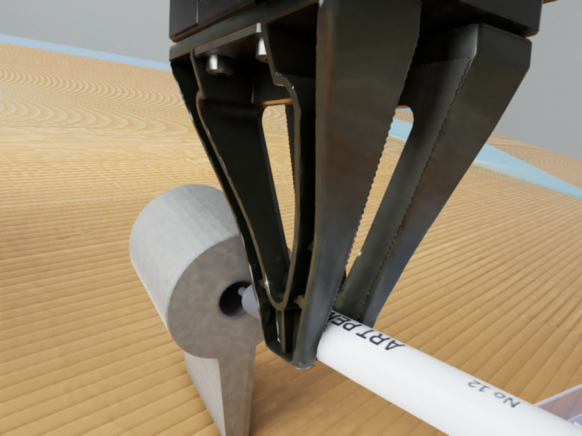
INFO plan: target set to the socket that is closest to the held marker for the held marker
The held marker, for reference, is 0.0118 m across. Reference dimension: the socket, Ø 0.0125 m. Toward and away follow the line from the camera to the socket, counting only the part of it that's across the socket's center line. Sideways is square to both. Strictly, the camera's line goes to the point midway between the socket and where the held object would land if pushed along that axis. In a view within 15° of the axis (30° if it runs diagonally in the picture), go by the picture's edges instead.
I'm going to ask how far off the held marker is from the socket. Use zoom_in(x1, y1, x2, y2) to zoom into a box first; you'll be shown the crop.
zoom_in(180, 230, 280, 330)
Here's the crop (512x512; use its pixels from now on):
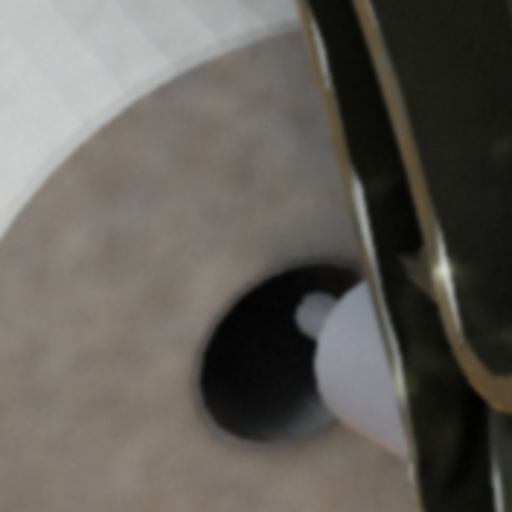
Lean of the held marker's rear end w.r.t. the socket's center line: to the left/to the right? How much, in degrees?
11° right
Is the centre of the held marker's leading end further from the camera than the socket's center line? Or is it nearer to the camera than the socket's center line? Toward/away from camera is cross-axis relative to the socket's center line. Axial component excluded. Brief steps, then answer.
Leading end at [307, 309], socket at [295, 354]
Gap along the axis ≈ 0.7 mm
Pushed straight in, it lands at [303, 304]
Its miss has a component of 33.3 px nearer to the camera
Scale that way ≈ 12.44 px/mm
Offset = 33.3 / 12.44 = 2.7 mm
Answer: Nearer
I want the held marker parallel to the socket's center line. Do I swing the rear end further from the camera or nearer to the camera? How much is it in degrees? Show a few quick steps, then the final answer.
Leading end at [307, 309]
10 mm back along its center line: [390, 354]
If it were straight, that would be at [383, 398]
The difference has a component of 23.8 px nearer to the camera
At about 12.86 px/mm, that's 23.8 / 12.86 = 1.9 mm
Its rear end leans asin(1.9 / 10) = 11° that way, so its leading end points further from the camera
Answer: 11° further
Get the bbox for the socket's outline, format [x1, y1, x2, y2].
[199, 264, 387, 442]
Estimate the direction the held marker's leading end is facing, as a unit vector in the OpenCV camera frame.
[-0.56, -0.12, 0.82]
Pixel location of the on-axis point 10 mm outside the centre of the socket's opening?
[369, 444]
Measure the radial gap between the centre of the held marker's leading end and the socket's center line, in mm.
3.5
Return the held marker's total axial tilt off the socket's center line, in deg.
15
